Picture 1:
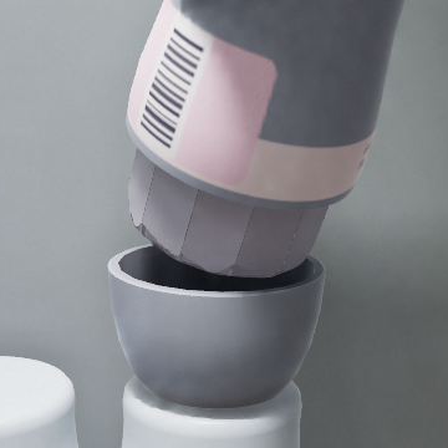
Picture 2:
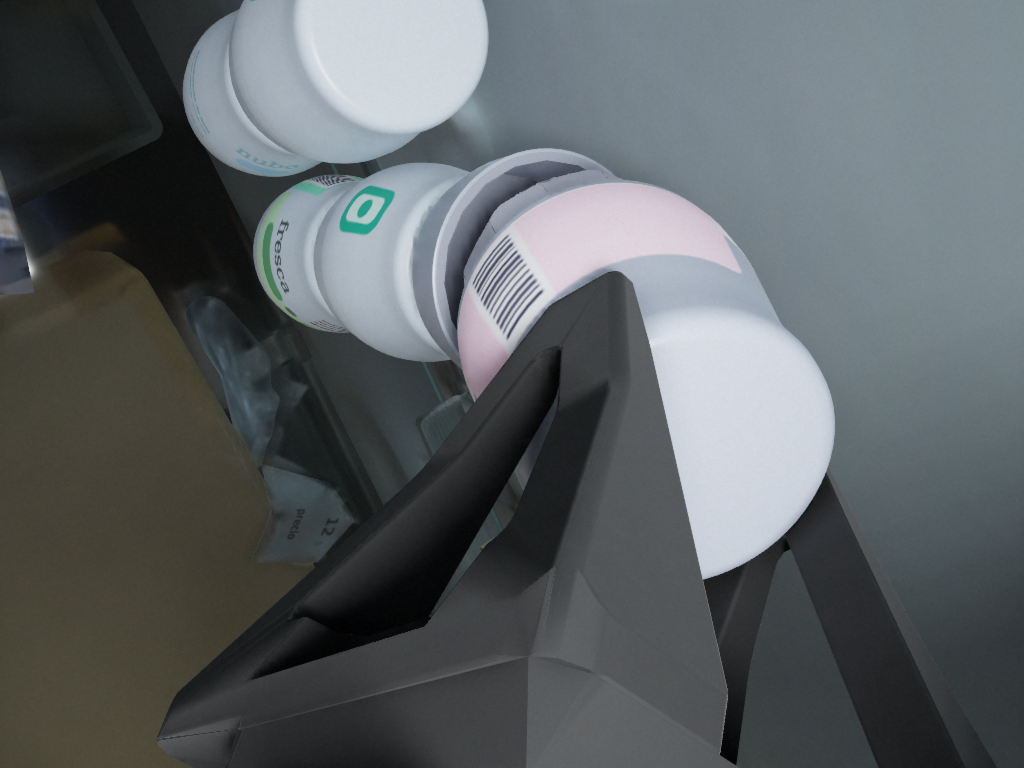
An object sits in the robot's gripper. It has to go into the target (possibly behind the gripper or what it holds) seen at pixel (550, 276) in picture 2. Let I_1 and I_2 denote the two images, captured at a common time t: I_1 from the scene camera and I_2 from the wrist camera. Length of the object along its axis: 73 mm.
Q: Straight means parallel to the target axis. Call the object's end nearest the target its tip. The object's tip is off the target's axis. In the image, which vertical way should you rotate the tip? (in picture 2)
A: Down
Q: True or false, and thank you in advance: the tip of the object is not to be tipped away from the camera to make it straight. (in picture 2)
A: True
